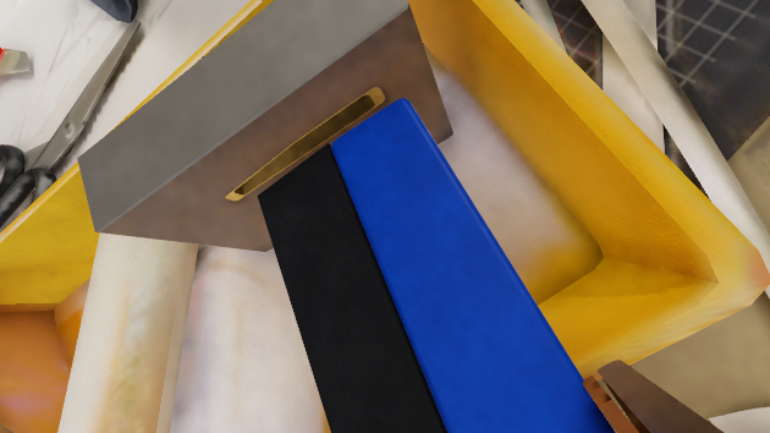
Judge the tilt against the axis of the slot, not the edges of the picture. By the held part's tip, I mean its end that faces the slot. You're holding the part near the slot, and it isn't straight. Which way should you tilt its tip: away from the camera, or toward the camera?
toward
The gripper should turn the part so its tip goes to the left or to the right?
So the tip goes to the left.
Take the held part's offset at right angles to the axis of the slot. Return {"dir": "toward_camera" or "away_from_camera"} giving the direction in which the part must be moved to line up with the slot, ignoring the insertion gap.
{"dir": "away_from_camera"}
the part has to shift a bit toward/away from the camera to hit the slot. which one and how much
away, 9 mm
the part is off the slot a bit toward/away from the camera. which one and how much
toward, 9 mm
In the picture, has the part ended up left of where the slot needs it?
No
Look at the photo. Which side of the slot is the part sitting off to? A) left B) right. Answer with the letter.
B
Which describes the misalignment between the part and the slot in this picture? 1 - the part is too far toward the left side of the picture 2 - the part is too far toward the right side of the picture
2
